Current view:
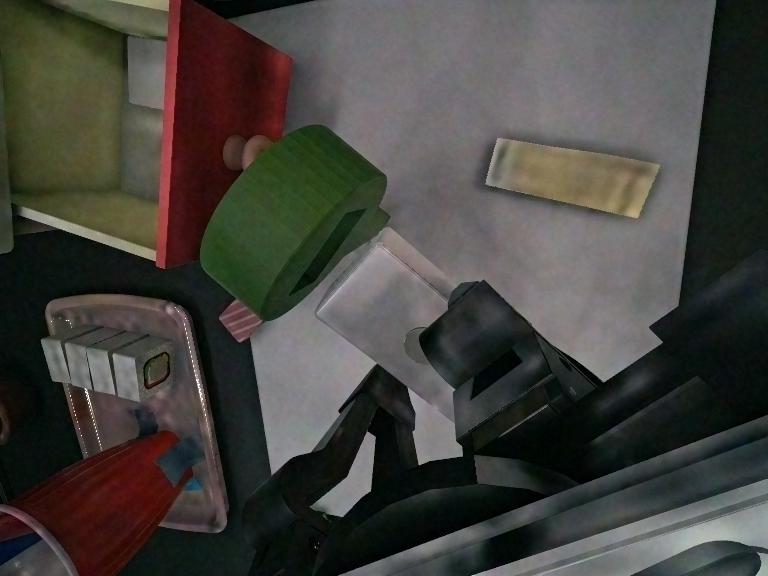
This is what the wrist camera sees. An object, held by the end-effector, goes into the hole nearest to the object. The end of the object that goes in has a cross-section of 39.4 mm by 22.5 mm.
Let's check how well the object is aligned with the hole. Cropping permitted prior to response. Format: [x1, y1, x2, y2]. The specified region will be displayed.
[220, 120, 460, 360]
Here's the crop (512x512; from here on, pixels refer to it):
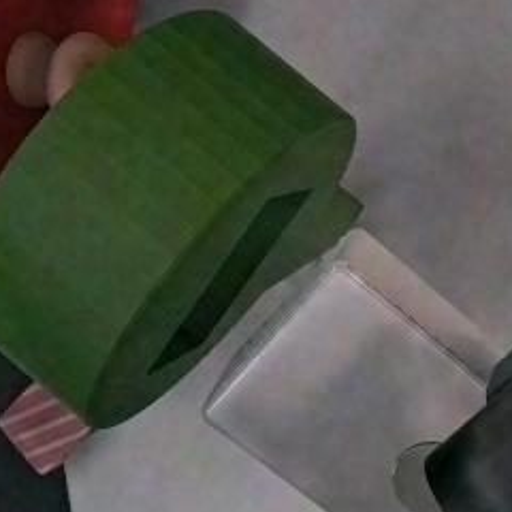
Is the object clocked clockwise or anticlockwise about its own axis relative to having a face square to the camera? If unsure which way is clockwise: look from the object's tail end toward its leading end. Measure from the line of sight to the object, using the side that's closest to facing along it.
anticlockwise
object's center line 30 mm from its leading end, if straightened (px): [405, 425]
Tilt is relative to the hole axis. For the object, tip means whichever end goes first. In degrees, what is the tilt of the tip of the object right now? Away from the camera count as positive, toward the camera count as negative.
-13.3°
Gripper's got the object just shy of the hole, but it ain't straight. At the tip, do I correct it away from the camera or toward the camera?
Away
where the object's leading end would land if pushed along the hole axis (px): [217, 267]
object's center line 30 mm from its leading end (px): [401, 419]
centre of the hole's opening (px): [231, 279]
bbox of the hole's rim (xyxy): [143, 186, 315, 377]
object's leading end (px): [275, 315]
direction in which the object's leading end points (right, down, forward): [-0.76, -0.63, -0.19]
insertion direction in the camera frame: [-0.77, -0.64, 0.04]
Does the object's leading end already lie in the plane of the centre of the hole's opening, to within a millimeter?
no
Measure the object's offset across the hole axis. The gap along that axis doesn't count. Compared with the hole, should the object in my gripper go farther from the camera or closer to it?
It should go farther from the camera.
